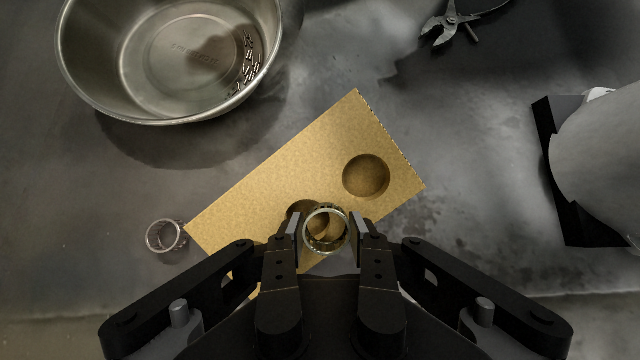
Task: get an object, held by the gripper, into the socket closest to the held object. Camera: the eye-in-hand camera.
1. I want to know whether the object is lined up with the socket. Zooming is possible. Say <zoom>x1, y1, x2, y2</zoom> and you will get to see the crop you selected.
<zoom>260, 150, 400, 290</zoom>
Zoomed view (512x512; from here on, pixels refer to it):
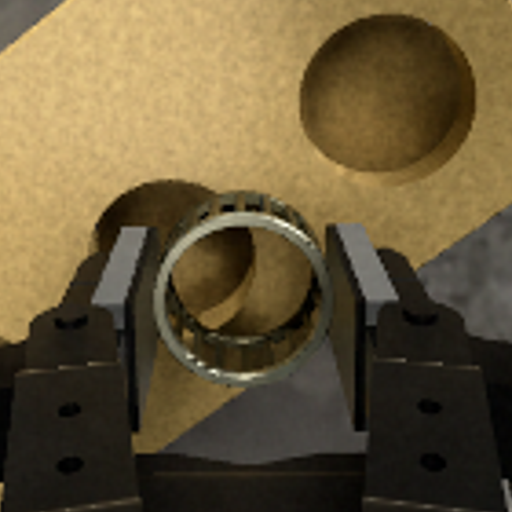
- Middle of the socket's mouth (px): [171, 261]
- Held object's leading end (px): [242, 269]
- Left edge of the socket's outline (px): [87, 253]
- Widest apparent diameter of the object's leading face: 162 px
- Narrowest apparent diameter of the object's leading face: 155 px
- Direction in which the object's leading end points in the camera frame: [0.02, -0.14, 0.99]
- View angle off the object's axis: 19.3°
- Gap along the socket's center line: 1.8 mm
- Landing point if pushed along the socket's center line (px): [242, 265]
